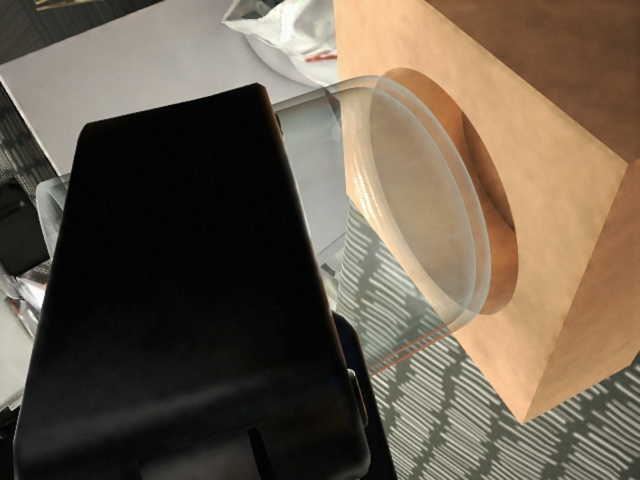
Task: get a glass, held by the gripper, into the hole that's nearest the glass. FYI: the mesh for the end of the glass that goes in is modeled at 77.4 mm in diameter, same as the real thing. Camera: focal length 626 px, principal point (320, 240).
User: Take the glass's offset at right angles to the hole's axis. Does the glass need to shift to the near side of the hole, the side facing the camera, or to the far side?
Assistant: far
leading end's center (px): (419, 197)
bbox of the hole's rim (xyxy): [369, 67, 518, 314]
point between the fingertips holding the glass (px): (248, 237)
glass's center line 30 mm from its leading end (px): (325, 238)
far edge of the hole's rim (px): (391, 213)
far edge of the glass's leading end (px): (382, 214)
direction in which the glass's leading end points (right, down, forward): [0.89, -0.38, 0.23]
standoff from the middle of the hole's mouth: 9 mm
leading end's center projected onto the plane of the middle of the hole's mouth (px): (446, 186)
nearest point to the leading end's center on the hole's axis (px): (408, 206)
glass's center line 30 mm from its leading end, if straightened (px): (325, 238)
